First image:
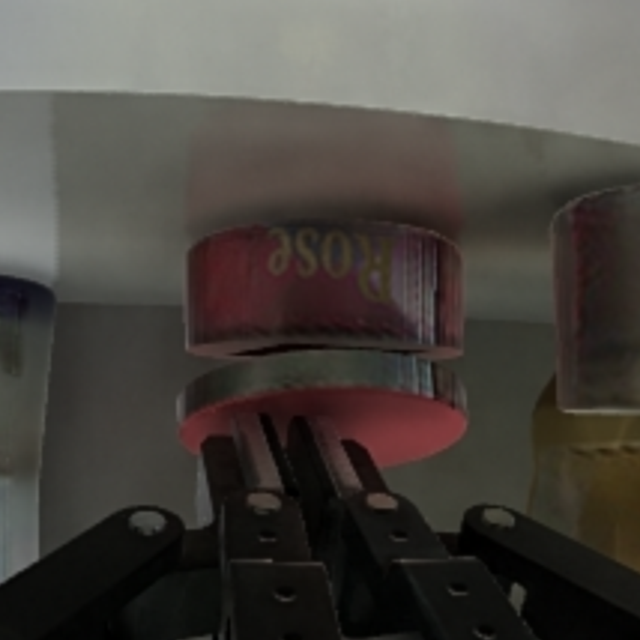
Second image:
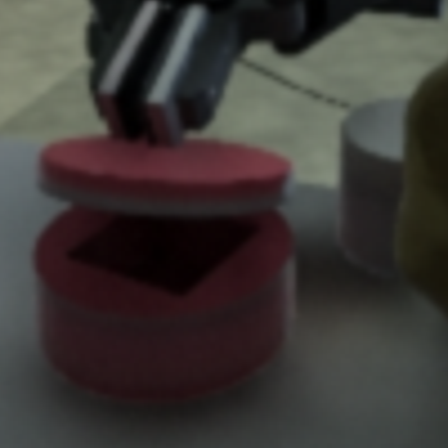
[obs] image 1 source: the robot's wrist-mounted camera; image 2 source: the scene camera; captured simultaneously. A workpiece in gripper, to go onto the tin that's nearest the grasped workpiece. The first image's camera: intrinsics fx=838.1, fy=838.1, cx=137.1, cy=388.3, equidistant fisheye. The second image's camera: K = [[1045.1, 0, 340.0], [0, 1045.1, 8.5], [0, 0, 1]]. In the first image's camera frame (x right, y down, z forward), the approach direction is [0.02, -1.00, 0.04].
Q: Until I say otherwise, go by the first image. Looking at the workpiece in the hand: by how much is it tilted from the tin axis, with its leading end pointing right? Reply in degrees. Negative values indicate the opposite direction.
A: -3.1
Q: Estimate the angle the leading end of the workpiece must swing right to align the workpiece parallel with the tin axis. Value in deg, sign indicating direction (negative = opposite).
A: +3.1
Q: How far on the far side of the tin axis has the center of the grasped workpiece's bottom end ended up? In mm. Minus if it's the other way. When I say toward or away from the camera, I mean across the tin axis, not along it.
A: -6
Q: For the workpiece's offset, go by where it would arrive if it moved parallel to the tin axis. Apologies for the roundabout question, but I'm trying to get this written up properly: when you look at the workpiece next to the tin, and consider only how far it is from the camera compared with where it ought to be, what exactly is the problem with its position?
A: It's too close to the camera
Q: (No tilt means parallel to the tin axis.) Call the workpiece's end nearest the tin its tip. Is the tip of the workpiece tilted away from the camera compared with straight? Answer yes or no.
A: yes
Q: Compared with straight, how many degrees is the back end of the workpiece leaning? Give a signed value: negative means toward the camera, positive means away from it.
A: -17.2°
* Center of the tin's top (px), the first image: (324, 353)
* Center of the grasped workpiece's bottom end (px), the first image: (321, 404)
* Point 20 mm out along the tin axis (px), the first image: (323, 438)
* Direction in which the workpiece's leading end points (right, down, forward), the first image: [0.03, -0.94, 0.34]
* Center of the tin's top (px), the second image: (165, 241)
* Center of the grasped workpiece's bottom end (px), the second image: (166, 186)
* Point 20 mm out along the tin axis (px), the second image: (163, 171)
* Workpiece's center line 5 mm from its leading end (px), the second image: (168, 167)
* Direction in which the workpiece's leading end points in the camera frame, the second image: [-0.08, 1.00, 0.02]
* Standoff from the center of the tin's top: 12 mm
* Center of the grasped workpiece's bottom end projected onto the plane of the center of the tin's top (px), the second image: (167, 227)
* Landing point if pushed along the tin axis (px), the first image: (322, 351)
